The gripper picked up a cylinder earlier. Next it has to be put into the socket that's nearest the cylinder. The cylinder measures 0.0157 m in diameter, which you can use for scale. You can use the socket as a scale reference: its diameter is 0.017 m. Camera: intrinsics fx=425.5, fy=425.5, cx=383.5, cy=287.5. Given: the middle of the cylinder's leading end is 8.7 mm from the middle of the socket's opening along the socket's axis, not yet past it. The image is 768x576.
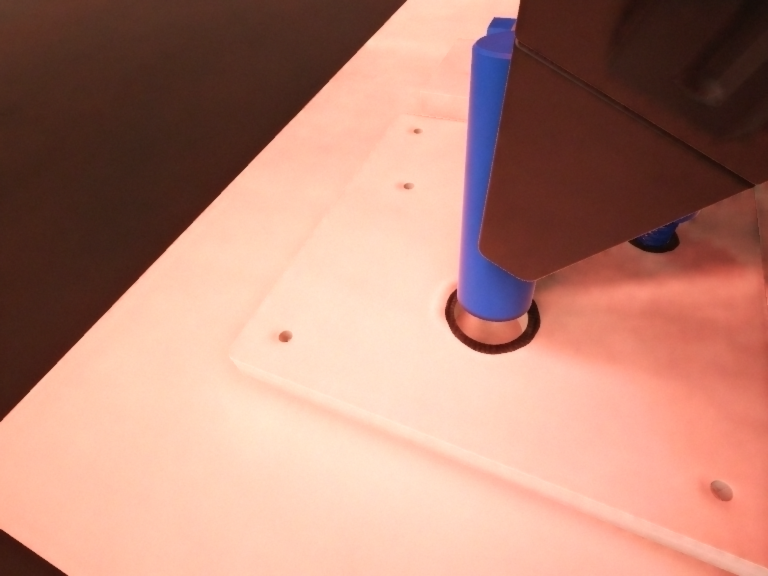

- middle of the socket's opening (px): (490, 313)
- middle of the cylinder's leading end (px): (493, 297)
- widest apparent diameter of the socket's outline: 75 px
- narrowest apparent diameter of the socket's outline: 59 px
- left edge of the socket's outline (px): (454, 306)
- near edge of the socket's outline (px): (485, 343)
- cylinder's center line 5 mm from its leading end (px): (495, 280)
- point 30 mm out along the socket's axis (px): (508, 218)
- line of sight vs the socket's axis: 35.3°
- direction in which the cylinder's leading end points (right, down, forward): [0.07, 0.75, 0.66]
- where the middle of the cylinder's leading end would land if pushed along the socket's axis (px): (489, 319)
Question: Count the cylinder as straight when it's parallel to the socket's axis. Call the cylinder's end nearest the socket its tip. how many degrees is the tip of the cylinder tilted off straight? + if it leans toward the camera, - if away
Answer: +10.5°
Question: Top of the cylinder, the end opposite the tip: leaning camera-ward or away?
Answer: Away
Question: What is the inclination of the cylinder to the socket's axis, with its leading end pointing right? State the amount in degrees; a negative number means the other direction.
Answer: 1.9
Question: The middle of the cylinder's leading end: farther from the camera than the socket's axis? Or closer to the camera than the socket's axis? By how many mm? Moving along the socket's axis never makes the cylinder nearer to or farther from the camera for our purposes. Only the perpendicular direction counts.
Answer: closer, 2.0 mm
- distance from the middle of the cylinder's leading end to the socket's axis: 2.0 mm
